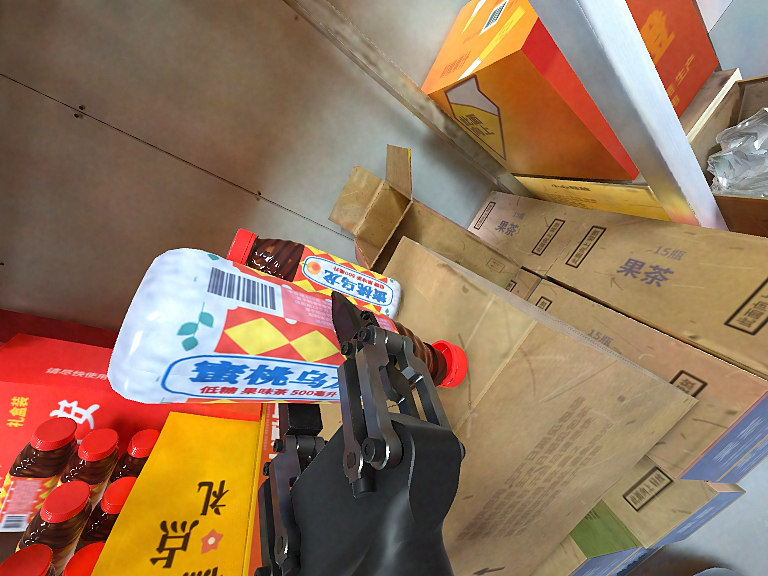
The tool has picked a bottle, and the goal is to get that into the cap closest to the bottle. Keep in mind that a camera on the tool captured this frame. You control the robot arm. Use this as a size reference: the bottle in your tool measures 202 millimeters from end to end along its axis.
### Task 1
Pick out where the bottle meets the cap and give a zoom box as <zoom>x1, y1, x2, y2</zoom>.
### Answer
<zoom>280, 250, 490, 460</zoom>
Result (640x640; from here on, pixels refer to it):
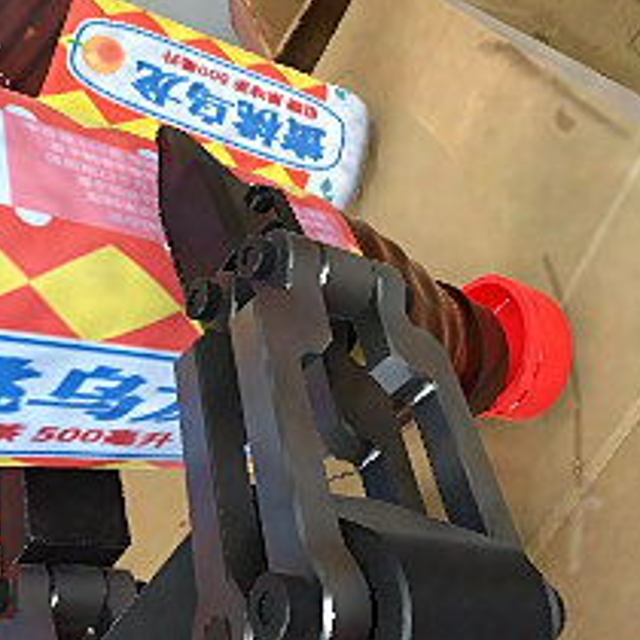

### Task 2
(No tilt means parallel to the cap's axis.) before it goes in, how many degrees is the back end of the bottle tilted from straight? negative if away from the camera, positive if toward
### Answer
+9.7°

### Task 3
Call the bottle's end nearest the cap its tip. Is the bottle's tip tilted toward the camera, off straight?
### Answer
No.

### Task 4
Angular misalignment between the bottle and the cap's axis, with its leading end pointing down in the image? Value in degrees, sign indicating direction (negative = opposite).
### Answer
-3.1

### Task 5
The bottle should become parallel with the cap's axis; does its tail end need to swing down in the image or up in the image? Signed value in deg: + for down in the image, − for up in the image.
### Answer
-3.1

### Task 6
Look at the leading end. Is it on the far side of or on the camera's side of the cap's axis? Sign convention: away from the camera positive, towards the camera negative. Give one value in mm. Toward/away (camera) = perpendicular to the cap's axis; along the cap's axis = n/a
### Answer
1.4

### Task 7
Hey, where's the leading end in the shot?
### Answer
(460, 357)

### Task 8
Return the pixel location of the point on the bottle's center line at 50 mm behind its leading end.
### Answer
(333, 334)

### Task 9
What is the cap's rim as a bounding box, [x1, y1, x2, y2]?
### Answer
[443, 283, 526, 403]

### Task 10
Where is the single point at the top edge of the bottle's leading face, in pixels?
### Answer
(471, 299)

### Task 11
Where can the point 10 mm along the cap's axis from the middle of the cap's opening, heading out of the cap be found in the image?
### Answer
(456, 334)

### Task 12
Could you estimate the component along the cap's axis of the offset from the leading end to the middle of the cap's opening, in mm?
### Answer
5.4 mm

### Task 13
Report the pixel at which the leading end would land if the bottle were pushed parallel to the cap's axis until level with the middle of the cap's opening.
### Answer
(474, 361)

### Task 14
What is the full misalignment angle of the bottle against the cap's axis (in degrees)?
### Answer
10.2 degrees
